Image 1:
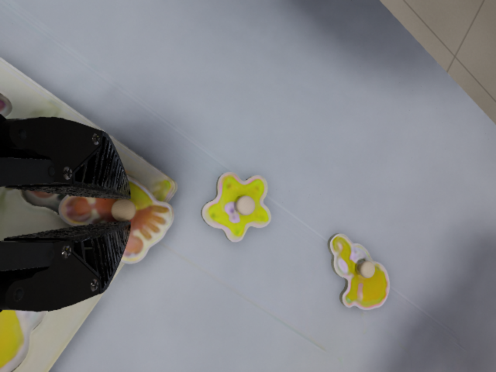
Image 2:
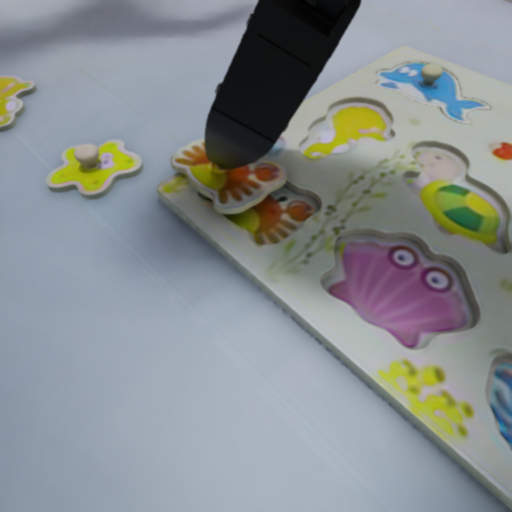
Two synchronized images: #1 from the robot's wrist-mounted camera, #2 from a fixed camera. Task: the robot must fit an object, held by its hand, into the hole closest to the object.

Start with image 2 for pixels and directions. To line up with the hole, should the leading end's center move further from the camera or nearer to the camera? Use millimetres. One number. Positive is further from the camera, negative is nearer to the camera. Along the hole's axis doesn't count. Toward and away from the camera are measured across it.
-17.9
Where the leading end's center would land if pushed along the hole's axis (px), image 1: (119, 211)
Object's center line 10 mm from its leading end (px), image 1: (119, 212)
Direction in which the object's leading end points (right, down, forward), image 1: [-0.36, 0.05, 0.93]
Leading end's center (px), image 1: (119, 212)
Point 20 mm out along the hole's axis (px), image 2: (257, 164)
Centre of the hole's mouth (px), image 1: (83, 190)
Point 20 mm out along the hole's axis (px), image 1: (80, 188)
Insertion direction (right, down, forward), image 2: [0.03, 0.62, 0.78]
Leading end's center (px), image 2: (228, 170)
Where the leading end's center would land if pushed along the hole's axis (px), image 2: (228, 174)

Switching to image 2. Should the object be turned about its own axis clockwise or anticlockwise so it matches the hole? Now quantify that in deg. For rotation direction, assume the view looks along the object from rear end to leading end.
2.5° anticlockwise

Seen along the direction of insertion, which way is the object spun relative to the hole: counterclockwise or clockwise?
It's spun clockwise.

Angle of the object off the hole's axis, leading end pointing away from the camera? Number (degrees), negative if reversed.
0.0
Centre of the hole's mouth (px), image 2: (258, 195)

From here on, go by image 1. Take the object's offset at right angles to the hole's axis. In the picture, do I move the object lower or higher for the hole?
Move it higher in the picture.

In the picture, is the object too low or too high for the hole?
It's too low in the picture.
